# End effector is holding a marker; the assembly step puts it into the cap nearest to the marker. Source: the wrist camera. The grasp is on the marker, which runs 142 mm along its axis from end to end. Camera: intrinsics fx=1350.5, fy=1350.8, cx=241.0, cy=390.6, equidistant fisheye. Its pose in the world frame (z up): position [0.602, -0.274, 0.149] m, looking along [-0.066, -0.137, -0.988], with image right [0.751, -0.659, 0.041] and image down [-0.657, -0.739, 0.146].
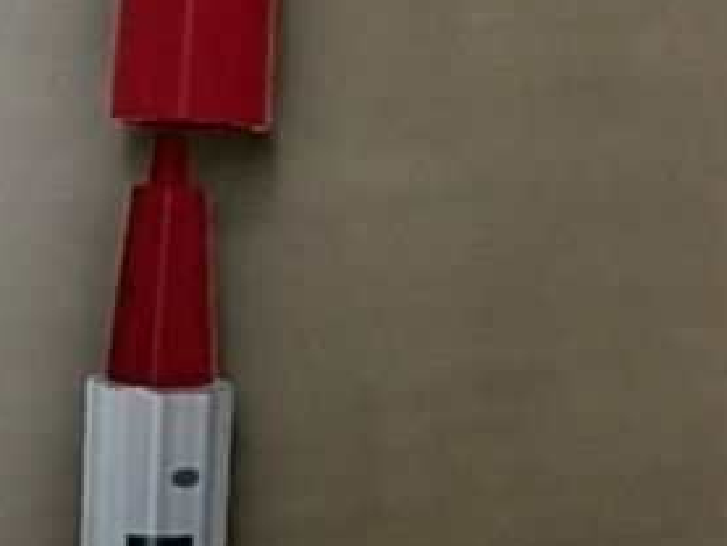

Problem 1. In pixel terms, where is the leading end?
(170, 137)
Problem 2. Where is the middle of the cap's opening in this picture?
(188, 125)
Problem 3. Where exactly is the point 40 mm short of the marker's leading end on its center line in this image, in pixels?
(154, 512)
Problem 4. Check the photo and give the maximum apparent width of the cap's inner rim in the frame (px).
138 px
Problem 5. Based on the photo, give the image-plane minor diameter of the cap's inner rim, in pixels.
7 px
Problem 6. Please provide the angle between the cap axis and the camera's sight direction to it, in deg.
87.2°
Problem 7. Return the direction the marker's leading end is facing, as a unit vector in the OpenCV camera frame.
[0.05, -0.99, -0.14]
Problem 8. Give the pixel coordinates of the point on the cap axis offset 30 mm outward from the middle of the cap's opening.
(172, 411)
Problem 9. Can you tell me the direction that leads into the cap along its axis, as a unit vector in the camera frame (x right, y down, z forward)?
[0.06, -0.99, -0.14]
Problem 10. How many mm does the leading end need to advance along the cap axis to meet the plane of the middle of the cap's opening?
1 mm
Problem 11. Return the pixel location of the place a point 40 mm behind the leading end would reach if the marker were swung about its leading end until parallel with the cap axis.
(151, 512)
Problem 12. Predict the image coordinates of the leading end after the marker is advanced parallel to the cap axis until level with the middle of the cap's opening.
(171, 124)
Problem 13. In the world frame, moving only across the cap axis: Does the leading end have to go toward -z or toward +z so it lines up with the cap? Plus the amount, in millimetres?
Hard to tell from this view: somewhere between 6 mm -z and 17 mm +z. I'd look again from closer, or from another side.
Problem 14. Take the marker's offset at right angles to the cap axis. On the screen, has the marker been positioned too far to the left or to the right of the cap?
It has been positioned too far to the left.
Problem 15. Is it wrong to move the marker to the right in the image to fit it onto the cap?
No
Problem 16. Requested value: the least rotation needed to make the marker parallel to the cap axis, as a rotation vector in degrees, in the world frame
[0, 0, -1]
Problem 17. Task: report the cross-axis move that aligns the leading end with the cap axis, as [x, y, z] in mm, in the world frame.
[1.2, -1.2, 1.8]
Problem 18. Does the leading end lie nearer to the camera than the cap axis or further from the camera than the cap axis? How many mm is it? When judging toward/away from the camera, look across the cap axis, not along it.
Hard to tell from this view: somewhere between 16 mm nearer and 7 mm further. I'd look again from closer, or from another side.
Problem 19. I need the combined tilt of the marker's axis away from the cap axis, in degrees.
0.6°
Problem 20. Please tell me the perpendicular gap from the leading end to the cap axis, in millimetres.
3 mm
